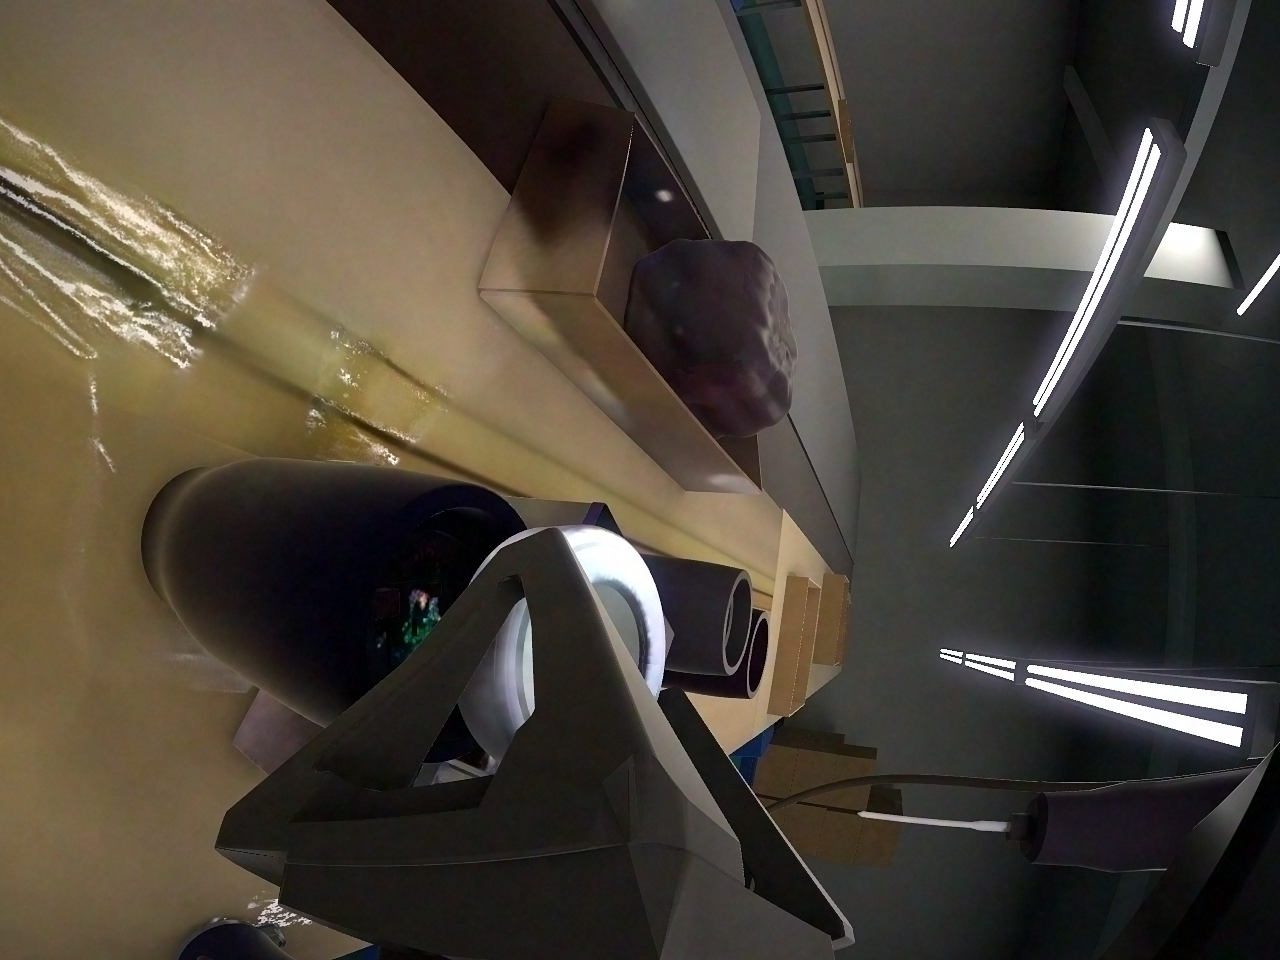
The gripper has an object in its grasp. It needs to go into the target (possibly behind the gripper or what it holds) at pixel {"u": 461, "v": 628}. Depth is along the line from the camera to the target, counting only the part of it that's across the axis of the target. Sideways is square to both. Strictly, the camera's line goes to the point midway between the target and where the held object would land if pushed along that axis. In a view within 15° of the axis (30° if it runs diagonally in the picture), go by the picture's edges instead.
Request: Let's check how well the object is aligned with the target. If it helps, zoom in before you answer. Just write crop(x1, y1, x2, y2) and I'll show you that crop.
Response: crop(230, 400, 630, 800)
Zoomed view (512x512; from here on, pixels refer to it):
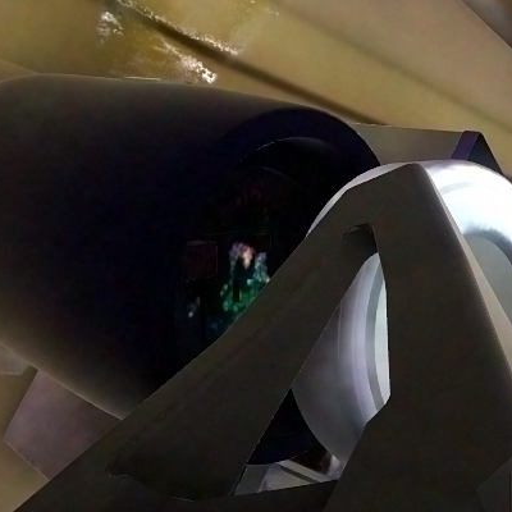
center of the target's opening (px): [296, 292]
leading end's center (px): [411, 321]
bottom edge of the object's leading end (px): [386, 476]
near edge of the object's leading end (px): [287, 292]
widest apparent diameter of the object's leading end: 313 px
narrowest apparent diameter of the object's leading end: 219 px
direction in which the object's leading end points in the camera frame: [-0.83, 0.10, 0.55]
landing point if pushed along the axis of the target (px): [313, 296]
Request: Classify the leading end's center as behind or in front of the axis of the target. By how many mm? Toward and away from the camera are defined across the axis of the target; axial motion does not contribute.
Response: 5 mm behind
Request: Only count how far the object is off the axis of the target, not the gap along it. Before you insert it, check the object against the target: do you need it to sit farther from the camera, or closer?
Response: Closer
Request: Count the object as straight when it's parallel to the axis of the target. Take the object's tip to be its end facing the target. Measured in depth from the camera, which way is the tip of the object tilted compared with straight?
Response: Away from the camera
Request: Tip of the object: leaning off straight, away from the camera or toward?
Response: Away
